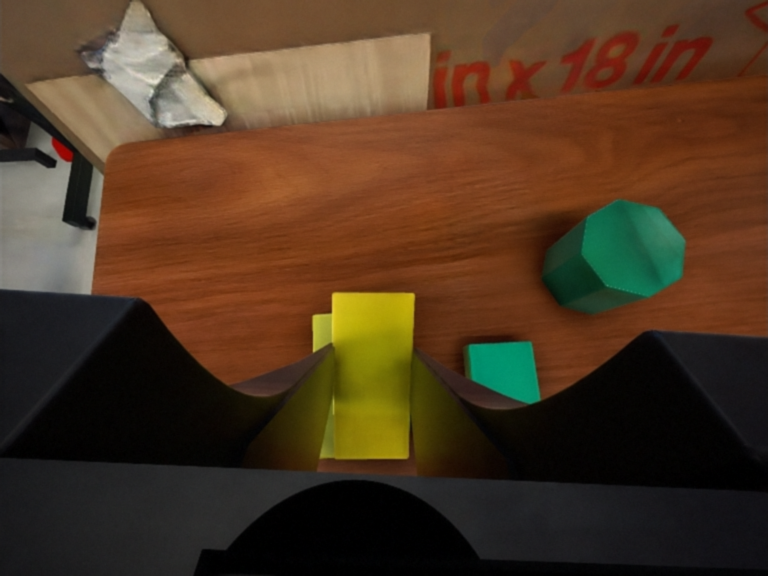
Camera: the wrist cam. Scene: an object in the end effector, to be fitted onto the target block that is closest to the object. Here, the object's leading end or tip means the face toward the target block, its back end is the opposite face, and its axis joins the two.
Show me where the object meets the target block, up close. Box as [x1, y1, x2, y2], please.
[220, 250, 520, 550]
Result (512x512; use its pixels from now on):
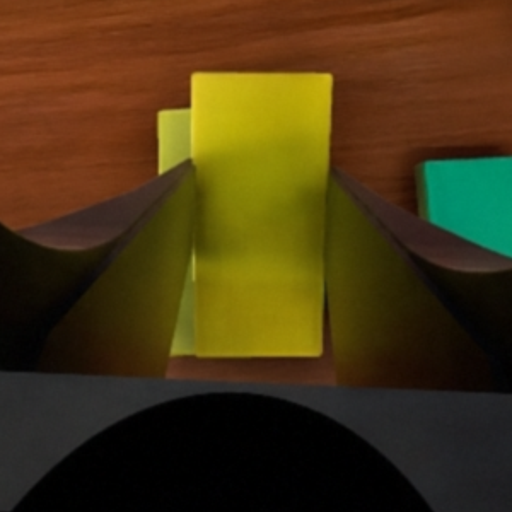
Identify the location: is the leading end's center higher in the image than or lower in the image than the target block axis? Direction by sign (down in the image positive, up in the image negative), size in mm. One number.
-1
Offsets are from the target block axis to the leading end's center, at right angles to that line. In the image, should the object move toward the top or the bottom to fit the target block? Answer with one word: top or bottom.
bottom
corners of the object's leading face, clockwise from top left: [203, 96], [319, 97], [324, 355], [195, 356]
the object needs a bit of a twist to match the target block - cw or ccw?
ccw
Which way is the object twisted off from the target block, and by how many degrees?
Clockwise, 3°
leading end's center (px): [260, 219]
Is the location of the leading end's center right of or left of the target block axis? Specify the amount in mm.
12 mm right
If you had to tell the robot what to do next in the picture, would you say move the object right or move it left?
I'd say move it left.
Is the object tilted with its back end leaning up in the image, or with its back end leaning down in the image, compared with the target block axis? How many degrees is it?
0°
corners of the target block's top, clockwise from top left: [156, 108], [267, 101], [281, 351], [158, 358]
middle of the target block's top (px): [215, 223]
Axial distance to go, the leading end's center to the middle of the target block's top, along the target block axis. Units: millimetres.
Can't tell exactly when looking along the axis: probably 0 to 14 mm. A look from the side would help.
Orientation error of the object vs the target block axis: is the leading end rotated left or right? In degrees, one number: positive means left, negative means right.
4
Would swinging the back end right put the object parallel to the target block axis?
no
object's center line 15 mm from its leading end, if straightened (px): [256, 220]
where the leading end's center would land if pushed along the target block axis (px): [262, 219]
